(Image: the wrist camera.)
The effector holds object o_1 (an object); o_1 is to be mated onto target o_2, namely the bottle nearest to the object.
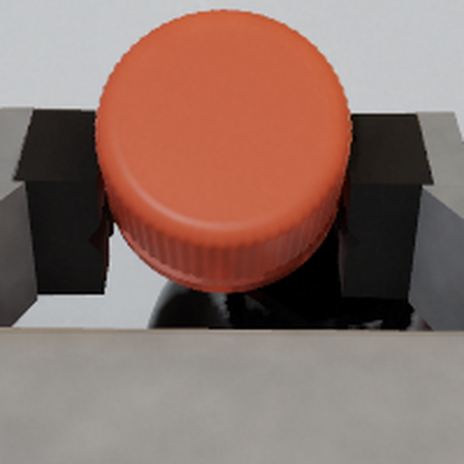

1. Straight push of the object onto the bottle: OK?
Not yet. Swing the object's rear end 9° away from the camera, pivoting on its bottom. Move the object 13.2 mm right and 5.8 mm toward the camera. Then push it straight on.
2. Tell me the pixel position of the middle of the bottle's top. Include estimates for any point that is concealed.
(324, 243)
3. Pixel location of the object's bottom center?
(224, 176)
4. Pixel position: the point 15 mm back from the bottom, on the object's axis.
(223, 137)
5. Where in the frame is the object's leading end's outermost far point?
(227, 69)
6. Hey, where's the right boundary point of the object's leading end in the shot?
(341, 179)
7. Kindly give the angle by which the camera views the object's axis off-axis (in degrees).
18
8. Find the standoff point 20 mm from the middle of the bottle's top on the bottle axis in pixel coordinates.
(331, 174)
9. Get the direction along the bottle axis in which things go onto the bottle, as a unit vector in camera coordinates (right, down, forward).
[0.03, 0.55, 0.84]
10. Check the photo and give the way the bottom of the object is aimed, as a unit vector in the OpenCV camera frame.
[0.00, 0.41, 0.91]
